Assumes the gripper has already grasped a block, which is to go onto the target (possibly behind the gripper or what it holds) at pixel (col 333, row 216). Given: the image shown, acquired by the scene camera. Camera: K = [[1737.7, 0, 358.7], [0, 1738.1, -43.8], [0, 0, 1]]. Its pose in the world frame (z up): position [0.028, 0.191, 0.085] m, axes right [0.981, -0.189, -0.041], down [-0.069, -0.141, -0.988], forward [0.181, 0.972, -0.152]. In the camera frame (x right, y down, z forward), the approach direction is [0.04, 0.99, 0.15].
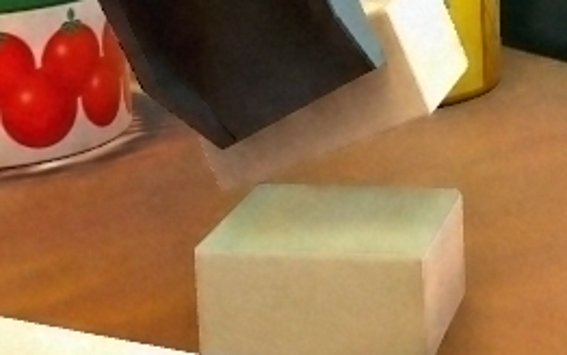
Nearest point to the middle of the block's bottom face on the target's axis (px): (329, 132)
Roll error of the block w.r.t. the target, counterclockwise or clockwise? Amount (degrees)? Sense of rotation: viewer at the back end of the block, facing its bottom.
Counterclockwise, 1°
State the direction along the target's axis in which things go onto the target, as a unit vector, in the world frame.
[0.00, 0.00, -1.00]
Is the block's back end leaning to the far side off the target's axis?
Yes
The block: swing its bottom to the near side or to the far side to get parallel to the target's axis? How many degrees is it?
Far side, 6°
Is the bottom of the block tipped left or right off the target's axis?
Right
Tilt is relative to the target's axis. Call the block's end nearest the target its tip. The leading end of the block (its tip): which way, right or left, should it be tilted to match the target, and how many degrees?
Left, 20°
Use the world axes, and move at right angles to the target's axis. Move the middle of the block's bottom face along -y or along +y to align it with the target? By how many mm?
-y, 1.1 mm
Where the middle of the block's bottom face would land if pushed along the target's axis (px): (356, 211)
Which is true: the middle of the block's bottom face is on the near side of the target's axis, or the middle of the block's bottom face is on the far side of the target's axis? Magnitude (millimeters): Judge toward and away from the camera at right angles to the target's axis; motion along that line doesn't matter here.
Far side, 1.6 mm
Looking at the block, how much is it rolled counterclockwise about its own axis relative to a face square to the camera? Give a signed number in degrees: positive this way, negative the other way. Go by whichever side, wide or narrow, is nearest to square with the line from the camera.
-17
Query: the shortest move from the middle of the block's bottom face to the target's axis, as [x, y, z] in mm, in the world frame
[-3.3, -1.1, 0.0]
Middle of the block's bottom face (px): (352, 128)
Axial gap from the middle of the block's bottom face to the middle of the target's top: 11.4 mm
